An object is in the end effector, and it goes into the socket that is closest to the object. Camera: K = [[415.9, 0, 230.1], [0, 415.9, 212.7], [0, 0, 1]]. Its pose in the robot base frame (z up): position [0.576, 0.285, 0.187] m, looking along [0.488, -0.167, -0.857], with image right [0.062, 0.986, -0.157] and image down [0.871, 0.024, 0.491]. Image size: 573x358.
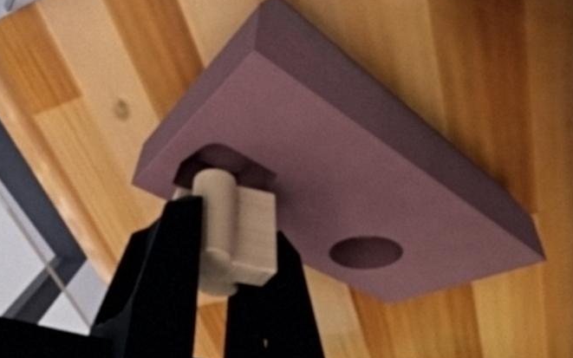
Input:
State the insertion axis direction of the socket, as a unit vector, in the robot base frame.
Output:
[-0.45, 0.00, -0.89]
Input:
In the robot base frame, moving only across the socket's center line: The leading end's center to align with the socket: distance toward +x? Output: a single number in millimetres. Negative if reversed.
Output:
1.3
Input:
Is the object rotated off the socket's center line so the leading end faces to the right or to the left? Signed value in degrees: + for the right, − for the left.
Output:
-4
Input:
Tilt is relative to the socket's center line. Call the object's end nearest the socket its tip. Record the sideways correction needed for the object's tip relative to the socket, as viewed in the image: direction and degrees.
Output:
Right, 4°
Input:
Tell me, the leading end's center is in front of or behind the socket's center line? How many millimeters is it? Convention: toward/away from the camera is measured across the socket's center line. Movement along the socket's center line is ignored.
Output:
1.6 mm in front
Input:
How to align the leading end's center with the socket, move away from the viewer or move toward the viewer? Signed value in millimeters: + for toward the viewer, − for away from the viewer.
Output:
-1.6
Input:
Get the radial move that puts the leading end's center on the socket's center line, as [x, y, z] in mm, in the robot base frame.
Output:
[1.3, -0.6, -0.7]
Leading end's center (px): [219, 200]
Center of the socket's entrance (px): [222, 179]
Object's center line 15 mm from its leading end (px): [217, 242]
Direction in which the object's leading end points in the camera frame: [0.04, -0.84, 0.54]
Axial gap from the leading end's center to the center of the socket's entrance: 9.7 mm
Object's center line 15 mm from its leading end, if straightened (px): [213, 242]
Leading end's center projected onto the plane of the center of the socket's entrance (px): [223, 176]
